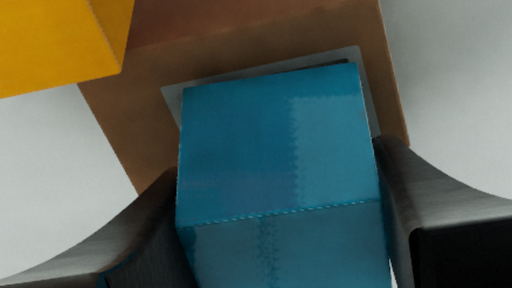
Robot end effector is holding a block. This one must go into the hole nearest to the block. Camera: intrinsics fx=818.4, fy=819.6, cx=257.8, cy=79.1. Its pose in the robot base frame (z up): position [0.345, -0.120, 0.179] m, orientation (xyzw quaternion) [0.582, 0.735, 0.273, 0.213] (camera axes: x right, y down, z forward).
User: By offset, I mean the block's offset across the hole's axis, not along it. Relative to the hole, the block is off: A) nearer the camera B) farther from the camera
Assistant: A
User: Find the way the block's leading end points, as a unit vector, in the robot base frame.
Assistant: [-0.01, -0.03, -1.00]
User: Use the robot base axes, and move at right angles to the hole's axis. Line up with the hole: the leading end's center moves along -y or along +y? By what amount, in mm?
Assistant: 1.0 mm +y
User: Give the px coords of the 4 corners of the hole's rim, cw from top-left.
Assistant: [175, 94], [347, 57], [379, 177], [226, 205]
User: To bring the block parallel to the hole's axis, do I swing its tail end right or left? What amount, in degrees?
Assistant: 1.5 degrees left
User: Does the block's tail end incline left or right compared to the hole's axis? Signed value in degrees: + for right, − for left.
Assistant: 1.5
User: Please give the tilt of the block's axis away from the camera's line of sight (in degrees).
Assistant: 45.5
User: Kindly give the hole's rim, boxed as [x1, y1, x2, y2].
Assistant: [175, 57, 379, 205]
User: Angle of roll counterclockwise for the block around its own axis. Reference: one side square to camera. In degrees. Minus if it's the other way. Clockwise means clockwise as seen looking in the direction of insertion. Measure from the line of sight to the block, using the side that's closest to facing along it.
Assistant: 6.0
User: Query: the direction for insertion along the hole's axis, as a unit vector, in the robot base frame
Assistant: [0.00, 0.00, -1.00]
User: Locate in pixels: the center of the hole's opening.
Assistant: [282, 137]
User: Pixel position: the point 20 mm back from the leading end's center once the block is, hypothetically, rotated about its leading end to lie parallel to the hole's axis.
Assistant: [284, 198]
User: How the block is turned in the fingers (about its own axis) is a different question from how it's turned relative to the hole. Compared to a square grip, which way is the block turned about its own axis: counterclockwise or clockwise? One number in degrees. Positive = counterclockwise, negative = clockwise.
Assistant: -0.5
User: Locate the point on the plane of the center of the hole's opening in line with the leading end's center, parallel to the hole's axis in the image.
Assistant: [281, 127]
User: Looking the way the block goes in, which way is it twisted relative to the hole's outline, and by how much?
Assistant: Clockwise, 5.4°
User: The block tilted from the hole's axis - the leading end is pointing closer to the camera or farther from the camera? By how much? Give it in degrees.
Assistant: 1.1 degrees closer
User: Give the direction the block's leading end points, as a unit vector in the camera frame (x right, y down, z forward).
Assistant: [-0.03, -0.66, 0.75]
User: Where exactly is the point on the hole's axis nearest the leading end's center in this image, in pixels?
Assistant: [282, 145]
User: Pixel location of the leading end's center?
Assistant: [282, 134]
